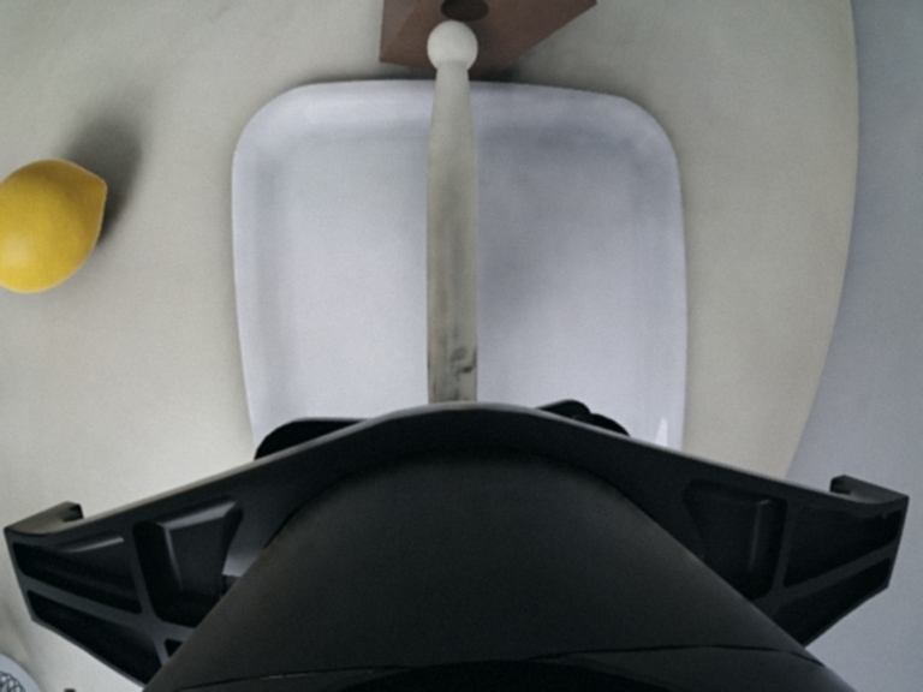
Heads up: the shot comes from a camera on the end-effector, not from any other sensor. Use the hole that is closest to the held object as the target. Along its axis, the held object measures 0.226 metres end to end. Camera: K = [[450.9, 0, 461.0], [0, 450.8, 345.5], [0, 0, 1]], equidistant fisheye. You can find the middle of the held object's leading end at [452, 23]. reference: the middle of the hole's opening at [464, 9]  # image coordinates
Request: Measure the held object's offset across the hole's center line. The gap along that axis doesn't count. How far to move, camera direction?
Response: 4 mm away from the camera.

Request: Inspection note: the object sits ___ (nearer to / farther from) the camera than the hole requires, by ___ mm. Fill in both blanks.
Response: Nearer to, 4 mm

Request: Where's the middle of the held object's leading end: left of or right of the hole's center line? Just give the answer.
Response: left

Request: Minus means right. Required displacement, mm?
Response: -4 mm
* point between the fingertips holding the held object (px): [453, 473]
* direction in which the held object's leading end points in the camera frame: [0.00, -0.99, -0.12]
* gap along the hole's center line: 9 mm
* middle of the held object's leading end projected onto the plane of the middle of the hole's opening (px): [452, 2]
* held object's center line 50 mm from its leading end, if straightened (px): [450, 168]
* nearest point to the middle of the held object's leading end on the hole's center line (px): [464, 30]
